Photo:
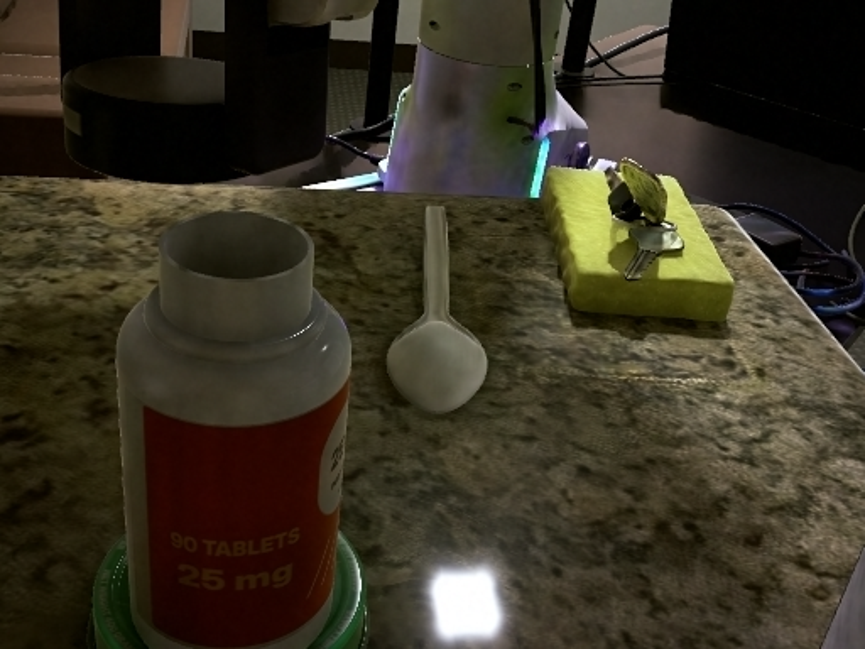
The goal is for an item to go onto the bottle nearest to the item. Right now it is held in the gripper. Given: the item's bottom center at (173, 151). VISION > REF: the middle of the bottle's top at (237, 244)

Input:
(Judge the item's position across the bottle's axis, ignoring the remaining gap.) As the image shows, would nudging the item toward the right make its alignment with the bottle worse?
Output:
No
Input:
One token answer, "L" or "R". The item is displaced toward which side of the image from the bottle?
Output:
L
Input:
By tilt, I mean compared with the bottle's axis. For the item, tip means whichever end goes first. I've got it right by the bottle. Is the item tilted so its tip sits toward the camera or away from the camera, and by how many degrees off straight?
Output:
Tip toward the camera, 5°
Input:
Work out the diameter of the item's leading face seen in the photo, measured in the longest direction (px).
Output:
211
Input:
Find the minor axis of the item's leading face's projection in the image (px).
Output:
63
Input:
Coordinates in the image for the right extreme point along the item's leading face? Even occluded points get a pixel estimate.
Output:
(276, 155)
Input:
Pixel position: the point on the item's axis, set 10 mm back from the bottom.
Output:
(172, 100)
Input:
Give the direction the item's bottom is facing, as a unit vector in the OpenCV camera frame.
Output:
[-0.10, 0.89, 0.44]
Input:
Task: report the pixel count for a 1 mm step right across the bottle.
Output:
4.9
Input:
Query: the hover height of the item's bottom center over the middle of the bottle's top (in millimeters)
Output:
19
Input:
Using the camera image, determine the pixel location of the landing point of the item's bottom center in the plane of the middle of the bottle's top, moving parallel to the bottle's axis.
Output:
(174, 239)
